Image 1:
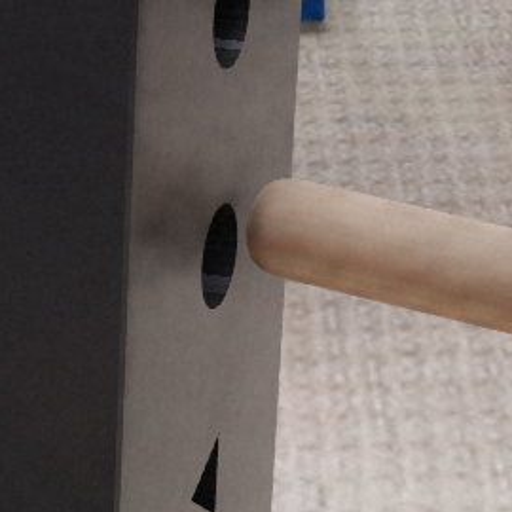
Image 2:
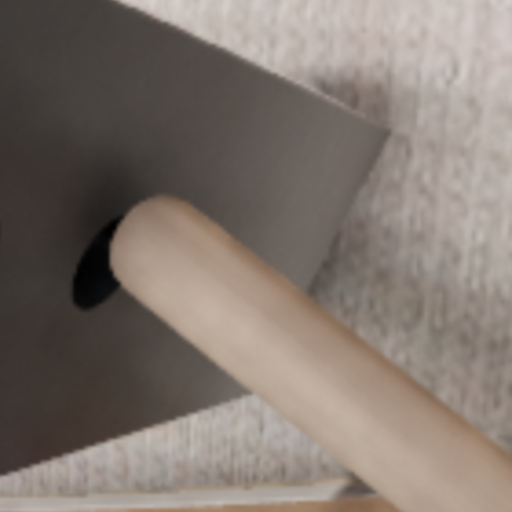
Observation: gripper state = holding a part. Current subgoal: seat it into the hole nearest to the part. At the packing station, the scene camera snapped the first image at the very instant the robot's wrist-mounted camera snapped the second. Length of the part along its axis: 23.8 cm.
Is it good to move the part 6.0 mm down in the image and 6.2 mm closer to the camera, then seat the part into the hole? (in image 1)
No. Swing the part's tail end 5° up in the image and 5° farther from the camera, pivoting on its leading end. Then make that move, and guide it straight in.
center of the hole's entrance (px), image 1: (219,256)
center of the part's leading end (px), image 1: (256,220)
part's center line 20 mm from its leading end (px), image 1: (379,249)
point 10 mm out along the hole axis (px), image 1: (283,265)
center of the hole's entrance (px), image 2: (108,262)
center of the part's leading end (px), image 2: (131,225)
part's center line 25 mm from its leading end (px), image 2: (268,329)
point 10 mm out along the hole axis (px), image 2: (159,295)
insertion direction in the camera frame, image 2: [-0.83, -0.52, 0.22]
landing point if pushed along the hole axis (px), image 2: (115,215)
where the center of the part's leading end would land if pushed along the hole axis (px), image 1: (237,217)

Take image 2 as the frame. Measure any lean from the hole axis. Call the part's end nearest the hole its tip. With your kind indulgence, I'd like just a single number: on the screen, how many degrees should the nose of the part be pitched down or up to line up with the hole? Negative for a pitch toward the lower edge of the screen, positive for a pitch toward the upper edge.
-5°

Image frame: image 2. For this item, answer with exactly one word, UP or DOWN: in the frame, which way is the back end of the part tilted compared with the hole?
DOWN
